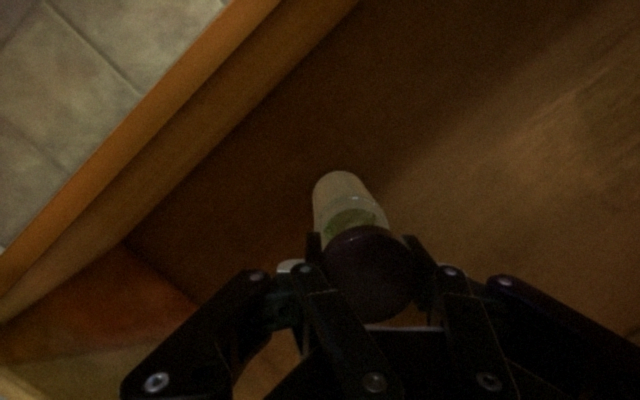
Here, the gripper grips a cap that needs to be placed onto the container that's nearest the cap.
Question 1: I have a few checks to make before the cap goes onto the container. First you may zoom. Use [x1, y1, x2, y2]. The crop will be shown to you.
[300, 170, 470, 340]
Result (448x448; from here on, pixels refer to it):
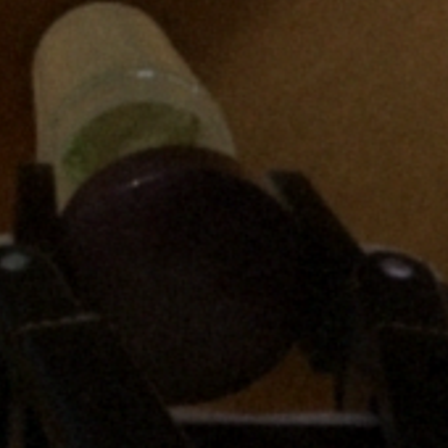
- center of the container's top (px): (143, 183)
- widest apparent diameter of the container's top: 193 px
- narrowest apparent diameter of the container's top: 175 px
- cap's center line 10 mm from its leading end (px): (181, 288)
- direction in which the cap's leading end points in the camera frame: [-0.03, -0.26, 0.96]
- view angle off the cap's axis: 29°
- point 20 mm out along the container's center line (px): (158, 227)
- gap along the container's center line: 20.1 mm
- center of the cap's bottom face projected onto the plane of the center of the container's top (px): (154, 213)
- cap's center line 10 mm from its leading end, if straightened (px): (181, 289)
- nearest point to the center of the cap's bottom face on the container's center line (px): (158, 227)

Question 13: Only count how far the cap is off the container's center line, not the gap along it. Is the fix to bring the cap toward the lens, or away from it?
Toward the lens, 6.9 mm.
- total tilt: 0°
